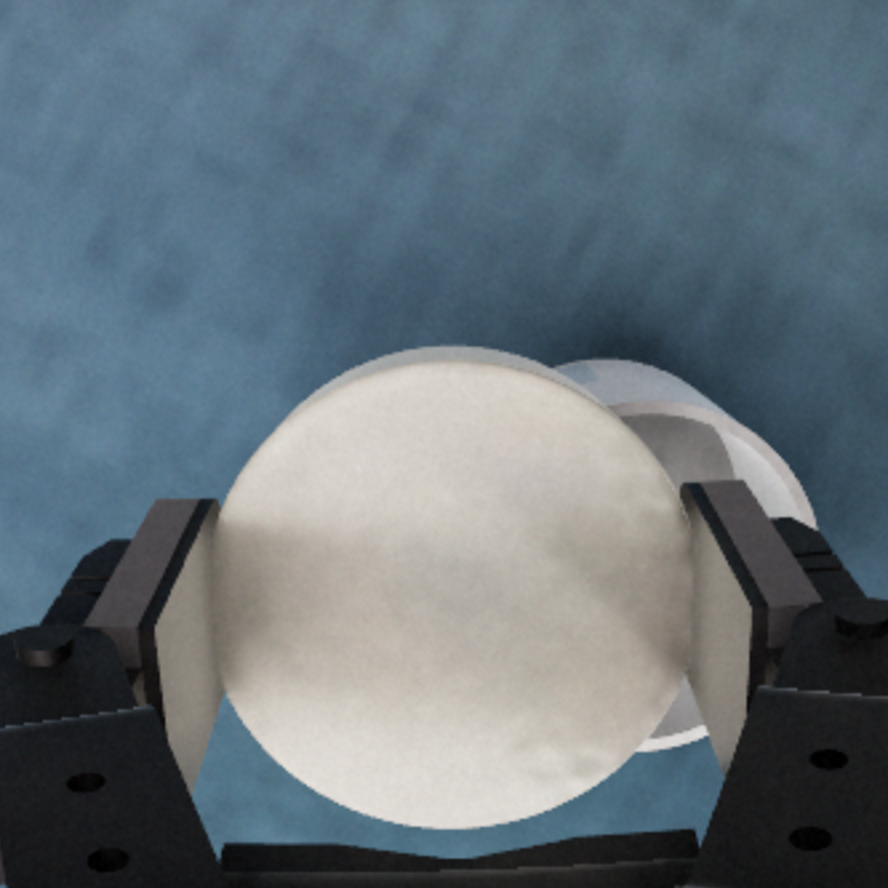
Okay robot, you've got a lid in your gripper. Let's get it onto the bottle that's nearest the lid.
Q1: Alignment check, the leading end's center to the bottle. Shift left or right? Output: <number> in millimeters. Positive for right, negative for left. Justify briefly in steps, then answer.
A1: Leading end at x=451, y=561, bottle at x=644, y=582
Gap along the axis ≈ 10.4 mm
Pushed straight on, it lands at x=449, y=540
Its miss has a component of 169.3 px left
Scale that way ≈ 7.74 px/mm
Offset = 169.3 / 7.74 = 21.9 mm
So: 21.9

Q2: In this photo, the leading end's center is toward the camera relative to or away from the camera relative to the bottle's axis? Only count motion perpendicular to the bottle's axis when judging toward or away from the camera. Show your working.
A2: Leading end at x=451, y=561, bottle at x=644, y=582
Gap along the axis ≈ 10.4 mm
Pushed straight on, it lands at x=449, y=540
Its miss has a component of 105.8 px toward the camera
Scale that way ≈ 7.34 px/mm
Offset = 105.8 / 7.34 = 14.4 mm
So: Toward

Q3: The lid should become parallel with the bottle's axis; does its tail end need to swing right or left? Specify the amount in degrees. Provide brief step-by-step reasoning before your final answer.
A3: Leading end at x=451, y=561
10 mm back along its center line: x=452, y=585
If it were straight, that would be at x=453, y=583
The difference has a component of 1.7 px left
At about 8.75 px/mm, that's 1.7 / 8.75 = 0.2 mm
Its tail end leans asin(0.2 / 10) = 1° that way, so its leading end points right
So: Right, 1°

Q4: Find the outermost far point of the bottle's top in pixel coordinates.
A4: x=697, y=741

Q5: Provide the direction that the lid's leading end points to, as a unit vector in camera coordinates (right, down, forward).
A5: [0.03, -0.03, 1.00]

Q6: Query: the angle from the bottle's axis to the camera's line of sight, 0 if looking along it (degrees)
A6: 19°
